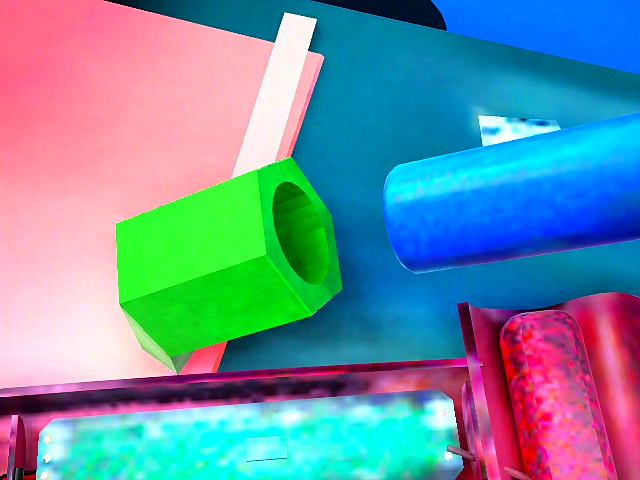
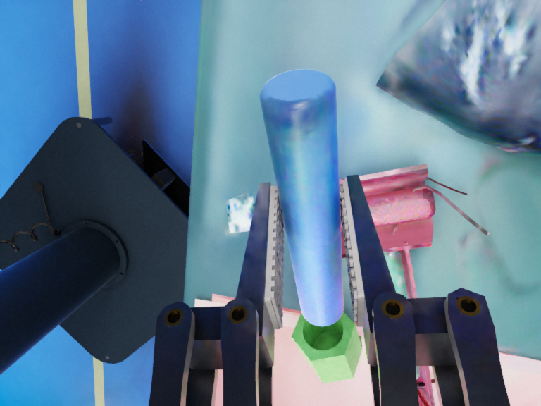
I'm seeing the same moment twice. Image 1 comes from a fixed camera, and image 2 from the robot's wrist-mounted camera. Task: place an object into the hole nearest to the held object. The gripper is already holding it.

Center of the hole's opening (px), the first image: x=301, y=232
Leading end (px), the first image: x=401, y=220
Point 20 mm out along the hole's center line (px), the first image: x=376, y=207
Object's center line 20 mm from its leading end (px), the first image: x=487, y=204
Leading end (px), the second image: x=322, y=308
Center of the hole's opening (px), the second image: x=322, y=329
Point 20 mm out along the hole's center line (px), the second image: x=316, y=315
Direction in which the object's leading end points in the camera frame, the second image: [0.15, 0.70, 0.70]
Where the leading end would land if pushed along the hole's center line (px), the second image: x=329, y=326
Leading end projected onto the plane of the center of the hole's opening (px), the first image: x=307, y=251
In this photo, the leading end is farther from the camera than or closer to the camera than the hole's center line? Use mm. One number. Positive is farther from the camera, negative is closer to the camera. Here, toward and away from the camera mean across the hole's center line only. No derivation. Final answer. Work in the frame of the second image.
0.7
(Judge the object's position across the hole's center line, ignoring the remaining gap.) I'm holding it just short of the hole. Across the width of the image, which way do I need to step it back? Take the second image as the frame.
To the left.
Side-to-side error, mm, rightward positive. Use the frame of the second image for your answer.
4.6 mm
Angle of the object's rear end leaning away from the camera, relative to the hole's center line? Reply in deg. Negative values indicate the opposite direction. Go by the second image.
0
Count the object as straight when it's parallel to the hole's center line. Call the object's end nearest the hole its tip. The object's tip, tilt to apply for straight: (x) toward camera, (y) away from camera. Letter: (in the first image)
x
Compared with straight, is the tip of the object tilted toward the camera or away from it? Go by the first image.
The tip is tilted 2° away from the camera.
